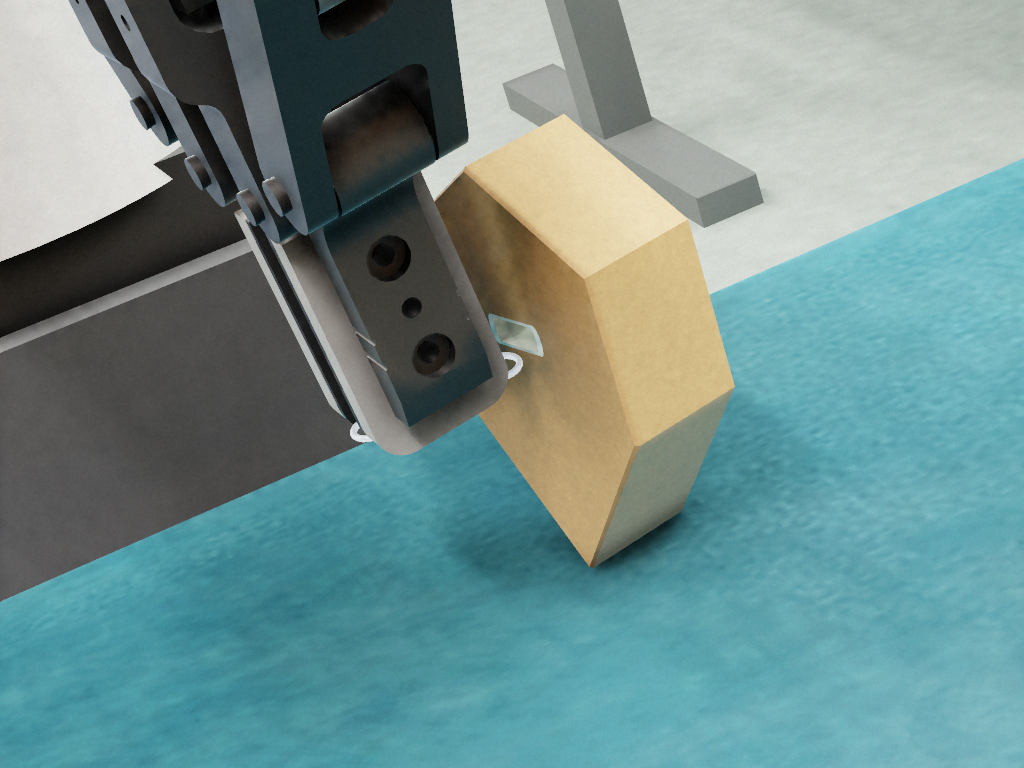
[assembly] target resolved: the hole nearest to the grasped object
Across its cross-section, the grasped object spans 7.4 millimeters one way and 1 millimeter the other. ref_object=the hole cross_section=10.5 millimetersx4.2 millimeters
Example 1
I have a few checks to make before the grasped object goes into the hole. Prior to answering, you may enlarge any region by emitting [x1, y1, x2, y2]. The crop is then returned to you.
[480, 300, 600, 420]
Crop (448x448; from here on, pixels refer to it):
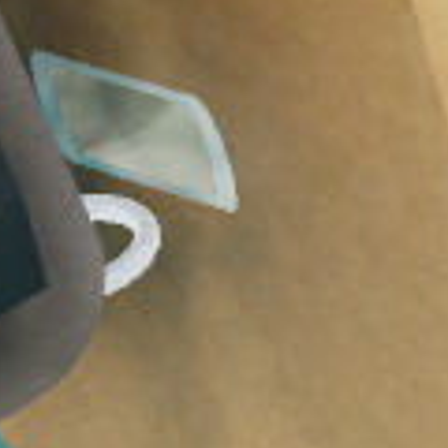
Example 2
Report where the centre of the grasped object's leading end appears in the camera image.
(149, 213)
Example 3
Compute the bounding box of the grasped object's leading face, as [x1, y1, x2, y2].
[115, 181, 183, 245]
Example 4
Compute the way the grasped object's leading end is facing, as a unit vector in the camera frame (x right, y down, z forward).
[0.86, -0.43, 0.28]
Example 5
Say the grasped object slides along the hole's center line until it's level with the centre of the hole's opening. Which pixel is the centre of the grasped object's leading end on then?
(164, 204)
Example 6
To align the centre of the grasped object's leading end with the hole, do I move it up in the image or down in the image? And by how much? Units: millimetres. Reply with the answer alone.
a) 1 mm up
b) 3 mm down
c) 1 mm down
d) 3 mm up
d
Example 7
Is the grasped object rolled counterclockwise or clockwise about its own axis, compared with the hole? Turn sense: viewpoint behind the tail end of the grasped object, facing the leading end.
Clockwise
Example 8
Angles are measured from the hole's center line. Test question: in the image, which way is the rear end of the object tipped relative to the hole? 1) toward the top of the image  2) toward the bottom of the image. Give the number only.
1
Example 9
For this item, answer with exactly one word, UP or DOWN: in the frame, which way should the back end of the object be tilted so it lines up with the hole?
DOWN
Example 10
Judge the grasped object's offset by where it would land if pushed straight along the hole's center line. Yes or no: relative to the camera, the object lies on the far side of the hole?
Yes
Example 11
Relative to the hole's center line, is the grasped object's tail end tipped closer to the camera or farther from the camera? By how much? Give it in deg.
10.0° farther
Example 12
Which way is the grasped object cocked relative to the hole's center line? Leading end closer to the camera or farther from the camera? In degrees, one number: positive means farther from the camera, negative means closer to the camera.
-10.0
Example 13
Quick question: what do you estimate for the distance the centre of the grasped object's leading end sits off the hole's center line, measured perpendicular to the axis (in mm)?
3
